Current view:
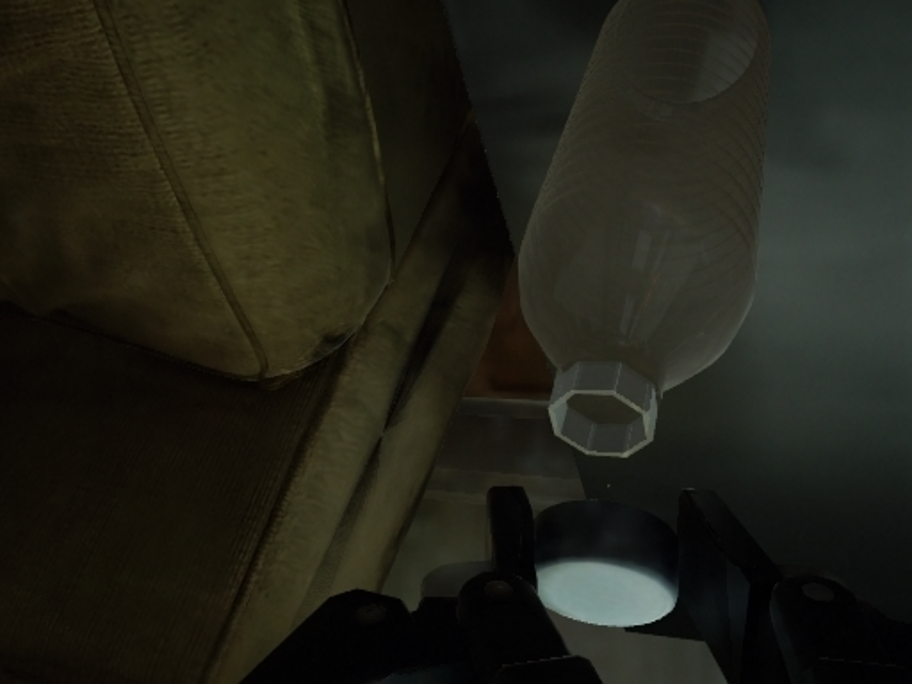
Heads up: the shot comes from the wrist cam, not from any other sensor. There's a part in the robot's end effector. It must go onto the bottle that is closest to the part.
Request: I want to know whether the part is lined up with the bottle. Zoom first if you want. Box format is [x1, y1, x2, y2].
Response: [450, 320, 780, 650]
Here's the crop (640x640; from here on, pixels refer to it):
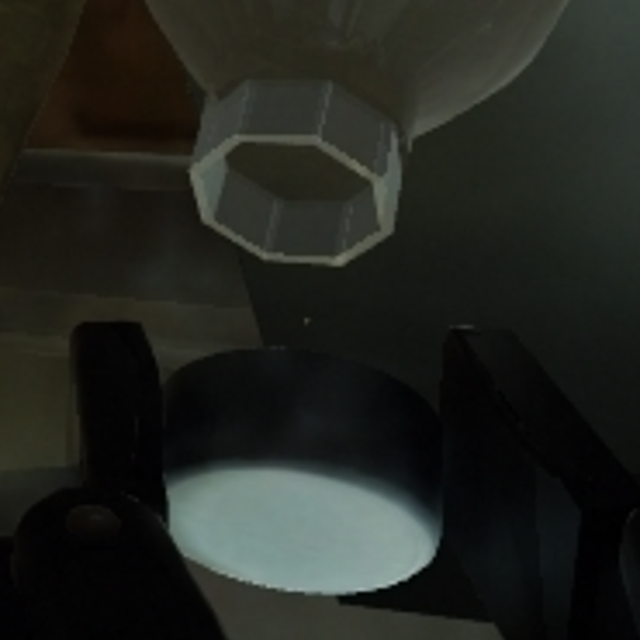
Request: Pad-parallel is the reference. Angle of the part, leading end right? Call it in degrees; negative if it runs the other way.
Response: 12
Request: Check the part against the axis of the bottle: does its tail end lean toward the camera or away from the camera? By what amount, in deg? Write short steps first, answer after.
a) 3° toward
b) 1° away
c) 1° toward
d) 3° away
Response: If it were straight, the part would be seen about 58° from end-on
It's seen about 61° from end-on
Its tail end leans 61 - 58 = 3° away from the camera, so its leading end points toward the camera
=> d
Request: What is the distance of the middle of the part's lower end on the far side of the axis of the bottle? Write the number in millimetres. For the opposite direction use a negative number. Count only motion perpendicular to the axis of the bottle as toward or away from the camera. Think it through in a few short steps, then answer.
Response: Leading end at (298, 420), bottle at (289, 202)
Gap along the axis ≈ 27.6 mm
Pushed straight on, it lands at (333, 221)
Its miss has a component of 9.9 px away from the camera
Scale that way ≈ 5.36 px/mm
Offset = 9.9 / 5.36 = 1.8 mm
=> 1.8
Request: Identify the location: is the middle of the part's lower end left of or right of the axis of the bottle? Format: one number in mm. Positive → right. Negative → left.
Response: 5.4
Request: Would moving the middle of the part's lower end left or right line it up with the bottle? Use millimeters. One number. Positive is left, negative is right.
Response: 5.4
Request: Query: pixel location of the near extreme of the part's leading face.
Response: (314, 347)
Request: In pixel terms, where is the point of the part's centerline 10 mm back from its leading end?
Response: (288, 507)
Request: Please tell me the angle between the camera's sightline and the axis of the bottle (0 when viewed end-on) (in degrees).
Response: 51°
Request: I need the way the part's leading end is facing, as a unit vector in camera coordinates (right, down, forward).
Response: [0.21, -0.74, 0.64]
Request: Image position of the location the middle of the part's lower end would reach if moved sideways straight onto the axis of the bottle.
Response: (249, 399)
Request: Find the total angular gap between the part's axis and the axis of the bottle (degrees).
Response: 5°
